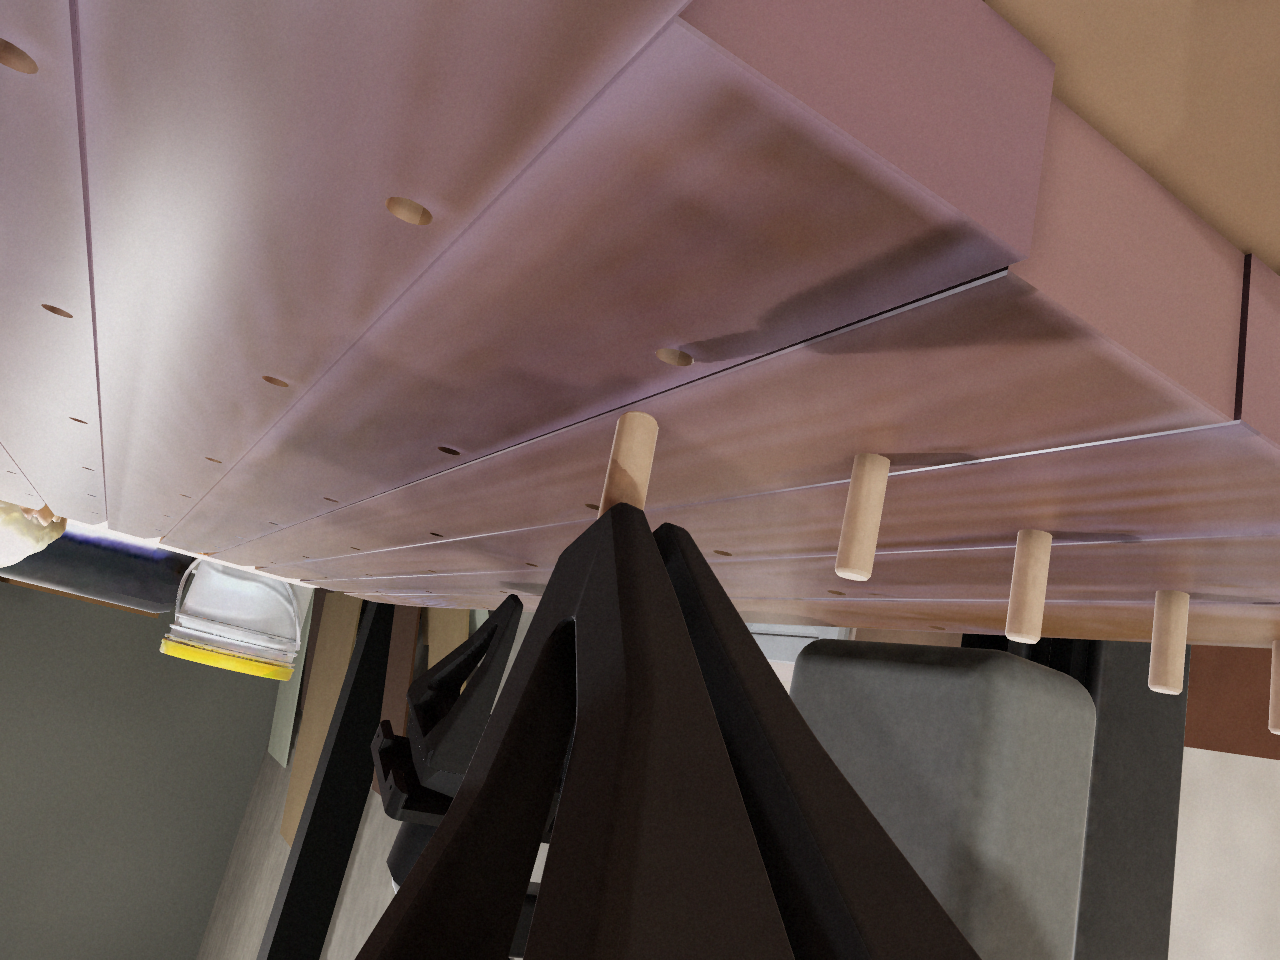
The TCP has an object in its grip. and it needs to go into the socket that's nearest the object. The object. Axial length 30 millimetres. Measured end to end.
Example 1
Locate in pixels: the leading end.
x=639, y=419

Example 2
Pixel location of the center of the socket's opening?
x=674, y=357

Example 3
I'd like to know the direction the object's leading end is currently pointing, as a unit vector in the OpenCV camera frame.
[0.17, -0.89, 0.43]

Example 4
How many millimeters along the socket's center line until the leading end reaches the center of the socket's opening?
9.2 mm

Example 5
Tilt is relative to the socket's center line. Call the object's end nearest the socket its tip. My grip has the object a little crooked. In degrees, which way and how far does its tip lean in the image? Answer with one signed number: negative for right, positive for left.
2.7°

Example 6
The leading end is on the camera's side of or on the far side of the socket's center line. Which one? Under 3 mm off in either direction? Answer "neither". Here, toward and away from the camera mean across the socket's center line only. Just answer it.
neither

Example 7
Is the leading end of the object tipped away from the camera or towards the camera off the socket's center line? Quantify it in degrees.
Away, 11.0 degrees

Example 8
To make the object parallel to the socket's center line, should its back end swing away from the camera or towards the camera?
Away
